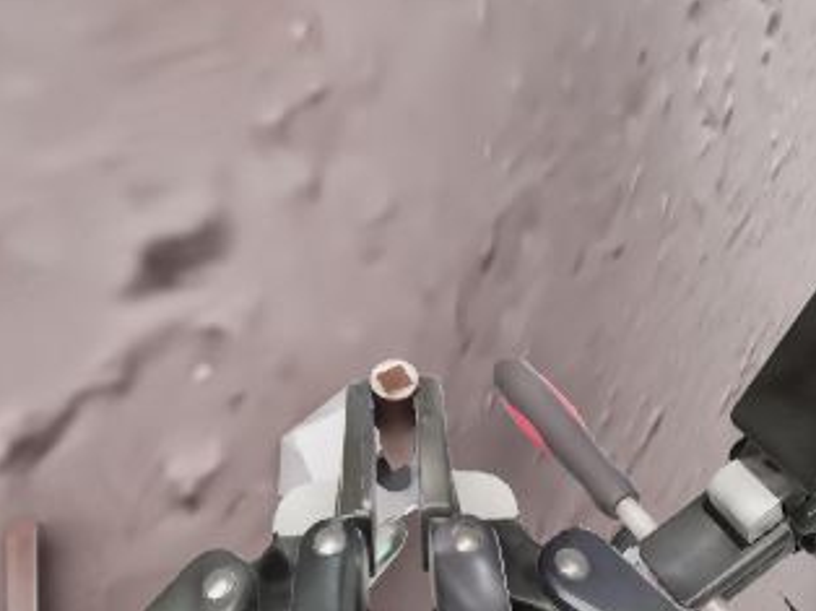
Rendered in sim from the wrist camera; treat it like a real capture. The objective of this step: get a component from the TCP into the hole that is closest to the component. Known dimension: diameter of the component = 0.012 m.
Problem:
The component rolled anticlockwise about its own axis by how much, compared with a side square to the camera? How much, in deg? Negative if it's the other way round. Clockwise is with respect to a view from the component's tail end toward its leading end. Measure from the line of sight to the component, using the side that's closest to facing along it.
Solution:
25

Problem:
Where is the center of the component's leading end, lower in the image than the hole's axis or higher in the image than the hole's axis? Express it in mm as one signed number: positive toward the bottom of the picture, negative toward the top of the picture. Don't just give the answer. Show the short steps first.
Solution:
Leading end at (397, 457), hole at (395, 467)
Gap along the axis ≈ 14.9 mm
Pushed straight in, it lands at (394, 465)
Its miss has a component of 2.4 px toward the top of the picture
Scale that way ≈ 3.67 px/mm
Offset = 2.4 / 3.67 = 0.7 mm
Answer: -0.7

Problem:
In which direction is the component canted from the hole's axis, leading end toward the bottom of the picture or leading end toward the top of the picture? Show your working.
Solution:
Leading end at (397, 457)
30 mm back along its center line: (394, 389)
If it were straight, that would be at (407, 436)
The difference has a component of 48.9 px toward the top of the picture
At about 4.42 px/mm, that's 48.9 / 4.42 = 11.1 mm
Its tail end leans asin(11.1 / 30) = 22° that way, so its leading end points toward the bottom of the picture
Answer: Down

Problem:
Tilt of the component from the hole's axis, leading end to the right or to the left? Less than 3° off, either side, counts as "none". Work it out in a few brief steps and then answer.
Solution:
Leading end at (397, 457)
30 mm back along its center line: (394, 389)
If it were straight, that would be at (407, 436)
The difference has a component of 12.6 px to the left
At about 4.34 px/mm, that's 12.6 / 4.34 = 2.9 mm
Its tail end leans asin(2.9 / 30) = 6° that way, so its leading end points to the right
Answer: Right
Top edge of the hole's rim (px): (395, 443)
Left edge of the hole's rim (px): (372, 467)
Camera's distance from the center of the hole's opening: 19.1 cm
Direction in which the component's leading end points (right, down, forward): [0.01, 0.76, 0.65]
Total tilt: 22°
